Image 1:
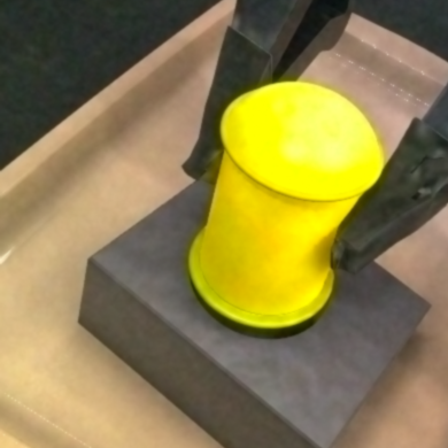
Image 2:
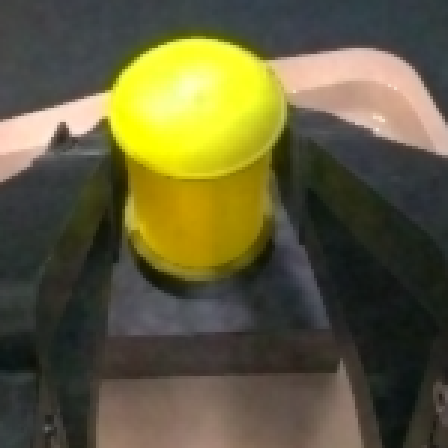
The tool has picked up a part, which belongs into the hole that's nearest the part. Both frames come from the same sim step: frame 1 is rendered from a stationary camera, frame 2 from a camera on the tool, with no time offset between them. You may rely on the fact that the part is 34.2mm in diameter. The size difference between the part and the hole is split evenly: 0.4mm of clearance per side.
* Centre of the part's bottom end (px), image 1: (262, 267)
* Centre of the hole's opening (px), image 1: (262, 273)
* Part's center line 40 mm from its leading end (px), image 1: (303, 142)
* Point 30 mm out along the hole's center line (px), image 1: (298, 194)
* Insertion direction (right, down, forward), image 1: [-0.35, 0.67, 0.66]
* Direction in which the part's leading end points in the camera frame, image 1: [-0.30, 0.72, 0.63]
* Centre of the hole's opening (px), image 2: (201, 231)
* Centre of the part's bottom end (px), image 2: (199, 214)
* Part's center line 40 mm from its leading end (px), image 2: (197, 107)
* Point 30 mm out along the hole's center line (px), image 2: (188, 157)
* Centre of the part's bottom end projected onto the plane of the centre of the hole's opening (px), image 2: (201, 223)
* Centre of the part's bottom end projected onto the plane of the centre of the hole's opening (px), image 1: (257, 278)

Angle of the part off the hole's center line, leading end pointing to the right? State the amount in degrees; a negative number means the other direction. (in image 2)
-4

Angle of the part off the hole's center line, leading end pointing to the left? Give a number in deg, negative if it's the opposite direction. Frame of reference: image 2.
4

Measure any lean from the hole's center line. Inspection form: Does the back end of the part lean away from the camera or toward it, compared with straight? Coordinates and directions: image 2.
The back end leans 2° toward the camera.

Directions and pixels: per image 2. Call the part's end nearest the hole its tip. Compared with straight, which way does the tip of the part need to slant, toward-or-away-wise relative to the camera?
Toward the camera

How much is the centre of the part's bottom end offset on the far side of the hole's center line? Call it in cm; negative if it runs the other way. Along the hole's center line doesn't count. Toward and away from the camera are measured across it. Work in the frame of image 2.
0.20

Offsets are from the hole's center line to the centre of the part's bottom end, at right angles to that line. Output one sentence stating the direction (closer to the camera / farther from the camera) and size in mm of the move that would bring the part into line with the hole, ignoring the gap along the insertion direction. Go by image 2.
Move it 2.0 mm closer to the camera.

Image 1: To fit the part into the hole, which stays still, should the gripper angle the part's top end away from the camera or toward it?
Angle the top end 3 degrees toward the camera.

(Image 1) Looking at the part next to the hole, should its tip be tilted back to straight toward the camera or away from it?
Its tip should be tilted back away from the camera.

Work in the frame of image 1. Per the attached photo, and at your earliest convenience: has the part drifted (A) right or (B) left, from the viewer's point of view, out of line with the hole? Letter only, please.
B

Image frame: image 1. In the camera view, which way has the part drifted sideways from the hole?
To the left
